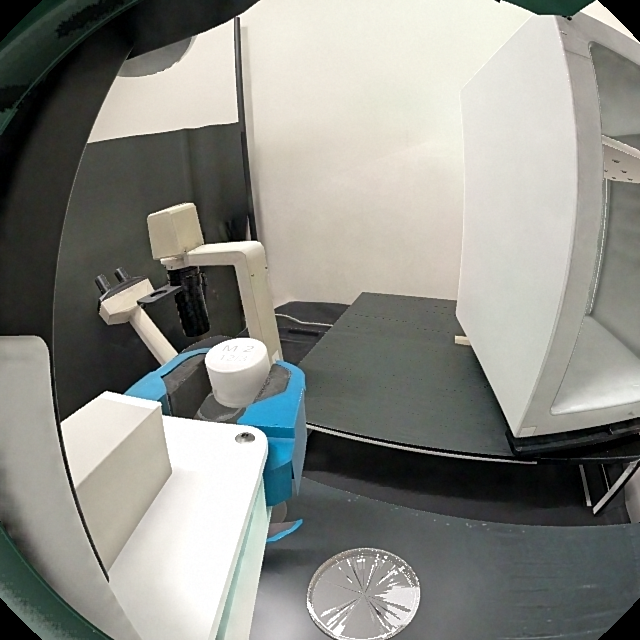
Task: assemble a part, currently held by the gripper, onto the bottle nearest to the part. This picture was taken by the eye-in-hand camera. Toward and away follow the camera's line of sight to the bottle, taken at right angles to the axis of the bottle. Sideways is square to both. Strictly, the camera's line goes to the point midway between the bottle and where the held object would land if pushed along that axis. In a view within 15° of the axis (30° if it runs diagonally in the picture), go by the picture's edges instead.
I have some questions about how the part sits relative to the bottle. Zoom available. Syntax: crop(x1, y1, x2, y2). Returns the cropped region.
crop(170, 310, 340, 480)
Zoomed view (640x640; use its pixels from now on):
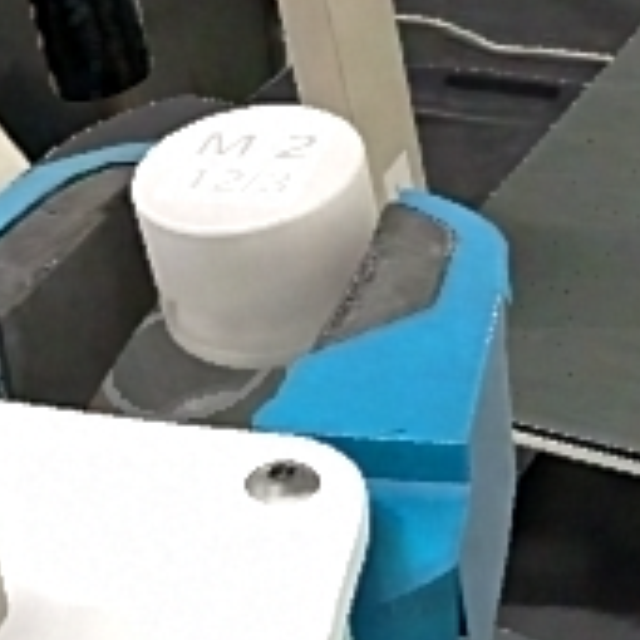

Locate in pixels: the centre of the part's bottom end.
[276, 290]

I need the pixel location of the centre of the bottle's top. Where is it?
[188, 358]

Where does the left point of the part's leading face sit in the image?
[165, 320]

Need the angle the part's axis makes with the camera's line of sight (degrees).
54°

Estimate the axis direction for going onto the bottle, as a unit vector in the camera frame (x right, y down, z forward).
[0.07, 0.90, 0.42]

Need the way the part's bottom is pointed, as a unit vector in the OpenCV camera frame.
[0.05, 0.90, 0.43]

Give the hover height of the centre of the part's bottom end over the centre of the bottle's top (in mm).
16 mm

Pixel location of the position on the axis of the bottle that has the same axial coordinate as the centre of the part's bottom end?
[166, 293]

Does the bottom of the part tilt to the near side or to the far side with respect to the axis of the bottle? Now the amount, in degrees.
Far side, 1°

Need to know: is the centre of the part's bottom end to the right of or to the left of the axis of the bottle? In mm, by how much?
Right, 19 mm
